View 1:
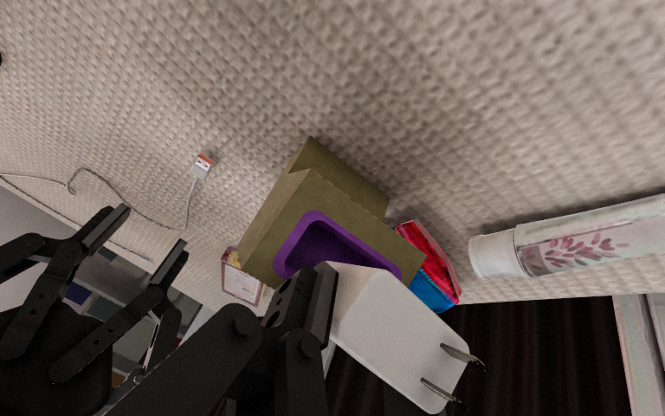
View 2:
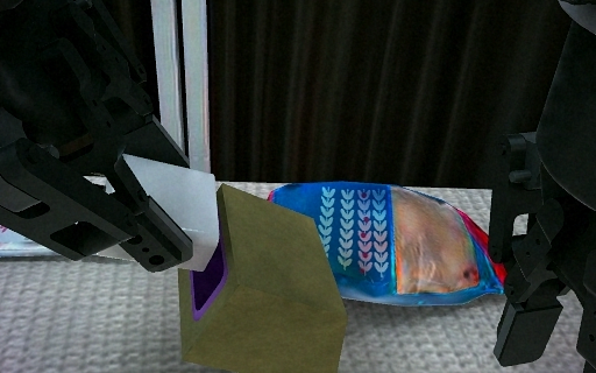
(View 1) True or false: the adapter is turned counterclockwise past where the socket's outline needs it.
False
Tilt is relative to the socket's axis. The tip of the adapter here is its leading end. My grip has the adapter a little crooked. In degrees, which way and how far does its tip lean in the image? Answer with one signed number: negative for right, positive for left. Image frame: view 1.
5°
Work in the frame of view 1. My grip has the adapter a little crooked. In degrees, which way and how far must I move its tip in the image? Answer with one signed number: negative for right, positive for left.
-5°
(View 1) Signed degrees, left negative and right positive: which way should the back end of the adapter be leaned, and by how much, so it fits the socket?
-5°
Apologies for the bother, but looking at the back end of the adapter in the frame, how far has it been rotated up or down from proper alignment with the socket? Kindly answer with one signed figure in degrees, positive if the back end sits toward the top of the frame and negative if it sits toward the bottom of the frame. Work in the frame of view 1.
+8°
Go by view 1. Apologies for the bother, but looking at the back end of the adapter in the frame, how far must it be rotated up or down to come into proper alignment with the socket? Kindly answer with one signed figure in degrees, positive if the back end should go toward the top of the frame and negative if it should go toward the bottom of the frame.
-8°
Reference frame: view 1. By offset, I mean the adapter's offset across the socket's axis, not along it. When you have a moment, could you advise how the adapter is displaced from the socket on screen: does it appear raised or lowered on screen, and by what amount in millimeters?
Lowered, 17.5 mm
